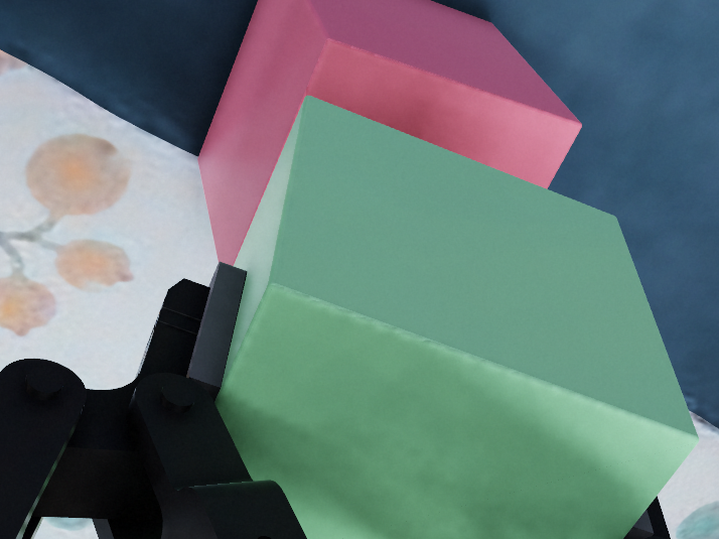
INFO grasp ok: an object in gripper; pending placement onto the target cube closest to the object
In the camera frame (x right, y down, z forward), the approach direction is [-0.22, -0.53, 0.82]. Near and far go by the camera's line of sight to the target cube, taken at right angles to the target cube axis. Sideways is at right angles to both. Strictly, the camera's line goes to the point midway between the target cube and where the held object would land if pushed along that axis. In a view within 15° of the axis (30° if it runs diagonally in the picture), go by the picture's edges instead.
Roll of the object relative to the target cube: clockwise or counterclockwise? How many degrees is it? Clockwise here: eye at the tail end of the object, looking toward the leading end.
counterclockwise, 1°
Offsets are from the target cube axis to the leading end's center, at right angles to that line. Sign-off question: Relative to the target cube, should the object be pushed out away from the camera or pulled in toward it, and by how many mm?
Out away from the camera, 4.8 mm
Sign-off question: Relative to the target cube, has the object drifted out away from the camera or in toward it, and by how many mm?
In toward the camera, 4.8 mm
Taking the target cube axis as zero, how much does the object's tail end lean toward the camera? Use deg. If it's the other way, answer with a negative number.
8
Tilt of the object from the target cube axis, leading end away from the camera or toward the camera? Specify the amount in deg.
away, 8°
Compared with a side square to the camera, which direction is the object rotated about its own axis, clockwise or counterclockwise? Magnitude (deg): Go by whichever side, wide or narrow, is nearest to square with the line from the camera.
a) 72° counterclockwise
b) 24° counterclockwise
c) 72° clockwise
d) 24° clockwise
d
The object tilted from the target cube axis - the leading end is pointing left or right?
right
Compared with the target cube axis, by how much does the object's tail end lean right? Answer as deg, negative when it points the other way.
-13
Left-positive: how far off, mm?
9.3 mm
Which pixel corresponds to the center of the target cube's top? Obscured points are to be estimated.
(402, 208)
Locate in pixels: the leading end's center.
(396, 289)
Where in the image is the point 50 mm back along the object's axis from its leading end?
(395, 442)
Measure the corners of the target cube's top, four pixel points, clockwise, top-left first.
(327, 36), (586, 123), (462, 345), (220, 291)
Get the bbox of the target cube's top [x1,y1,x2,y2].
[220, 36, 586, 345]
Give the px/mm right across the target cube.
4.0
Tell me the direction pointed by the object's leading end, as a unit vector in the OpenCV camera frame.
[0.03, -0.51, 0.86]
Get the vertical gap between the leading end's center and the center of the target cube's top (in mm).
34.6 mm
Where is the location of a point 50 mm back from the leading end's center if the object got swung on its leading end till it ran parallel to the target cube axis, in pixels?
(464, 445)
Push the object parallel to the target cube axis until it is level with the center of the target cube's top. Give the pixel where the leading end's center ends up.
(361, 209)
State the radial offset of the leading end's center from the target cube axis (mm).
10.5 mm
